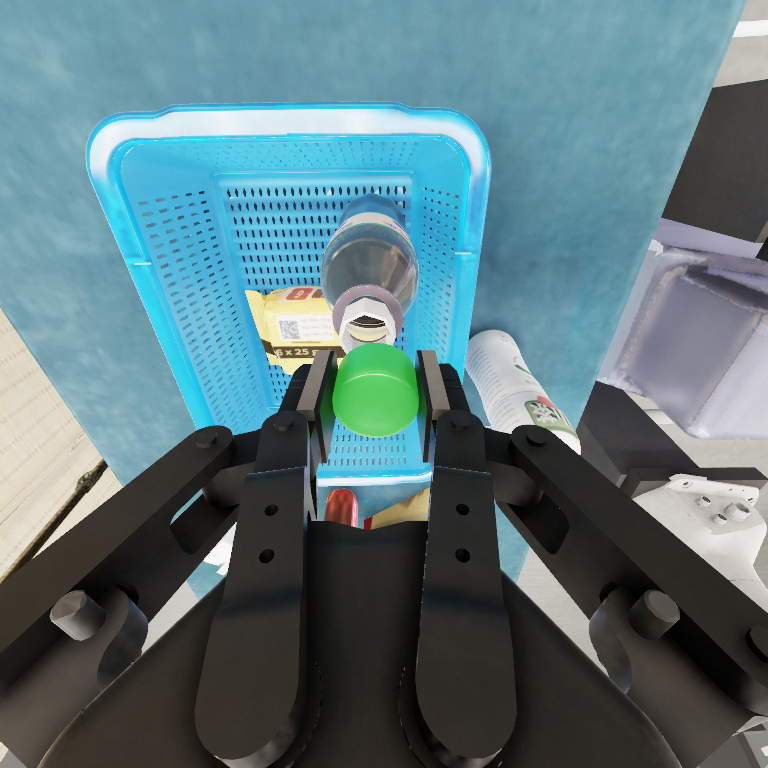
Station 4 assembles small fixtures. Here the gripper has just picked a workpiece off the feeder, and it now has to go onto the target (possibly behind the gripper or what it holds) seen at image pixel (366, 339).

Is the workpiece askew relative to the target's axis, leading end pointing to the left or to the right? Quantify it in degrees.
1° right
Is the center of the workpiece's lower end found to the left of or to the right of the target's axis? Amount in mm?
4.6 mm right
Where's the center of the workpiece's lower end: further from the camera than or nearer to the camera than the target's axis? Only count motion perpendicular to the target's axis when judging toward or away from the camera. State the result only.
further
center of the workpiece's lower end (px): (376, 377)
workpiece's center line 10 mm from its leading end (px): (376, 392)
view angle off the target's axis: 27°
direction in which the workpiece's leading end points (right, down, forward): [0.01, -0.57, 0.82]
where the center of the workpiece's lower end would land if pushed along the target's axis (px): (376, 349)
